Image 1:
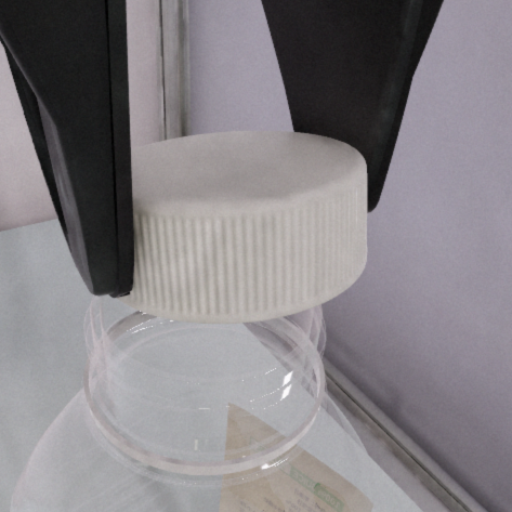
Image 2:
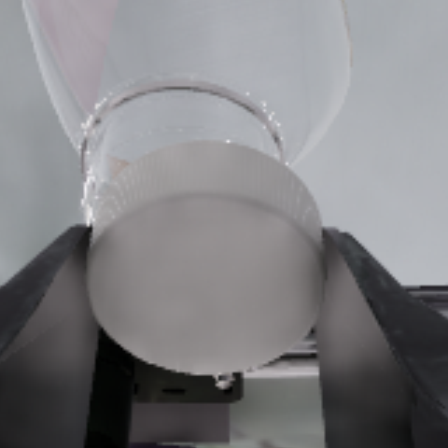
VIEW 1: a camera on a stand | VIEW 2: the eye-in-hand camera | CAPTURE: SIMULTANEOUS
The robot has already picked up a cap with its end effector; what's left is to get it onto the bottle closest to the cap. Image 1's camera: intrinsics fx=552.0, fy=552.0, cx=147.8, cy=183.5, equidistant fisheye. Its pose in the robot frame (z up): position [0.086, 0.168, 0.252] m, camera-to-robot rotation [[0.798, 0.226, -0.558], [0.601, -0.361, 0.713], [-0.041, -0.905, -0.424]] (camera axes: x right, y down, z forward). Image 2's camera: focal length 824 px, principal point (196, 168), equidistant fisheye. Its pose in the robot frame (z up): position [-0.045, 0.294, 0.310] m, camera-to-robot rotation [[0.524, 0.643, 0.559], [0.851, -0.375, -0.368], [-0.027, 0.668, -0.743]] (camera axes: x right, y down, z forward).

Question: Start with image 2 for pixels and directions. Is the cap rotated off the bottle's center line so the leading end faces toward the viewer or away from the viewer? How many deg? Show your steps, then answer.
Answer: If it were straight, the cap would be seen about 47° from end-on
It's seen about 38° from end-on
Its tail end leans 47 - 38 = 9° toward the viewer, so its leading end points away from the viewer
=> away, 9°

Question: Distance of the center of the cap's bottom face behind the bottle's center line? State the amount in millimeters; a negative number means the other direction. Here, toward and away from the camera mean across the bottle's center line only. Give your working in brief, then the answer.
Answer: Image 2: leading end at (207, 238), bottle at (178, 222)
Image 1: leading end at (232, 254), bottle at (206, 300)
Let g be the gap along the axis, d the offset away from image 2's camera, and s the offset to the right in image 2
s ≈ 5.6 mm
In image 2 it looks 2.6 mm out along the axis: 0.72 g + 0.7 d - 0.02 s = 2.6
In image 1 it looks 7.5 mm out along the axis: 0.8 g - 0.55 d + 0.26 s = 7.5
Solving: g = 6.0 mm, d = -2.3 mm
=> -2.3
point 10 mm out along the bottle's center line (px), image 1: (207, 247)
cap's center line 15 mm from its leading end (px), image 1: (226, 164)
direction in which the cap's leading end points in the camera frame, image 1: [0.11, 0.95, 0.28]
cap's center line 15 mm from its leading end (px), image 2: (205, 291)
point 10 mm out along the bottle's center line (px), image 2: (176, 261)
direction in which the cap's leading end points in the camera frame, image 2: [0.04, -0.54, 0.84]
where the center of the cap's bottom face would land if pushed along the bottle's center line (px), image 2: (208, 215)
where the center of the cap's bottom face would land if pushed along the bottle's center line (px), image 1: (231, 284)
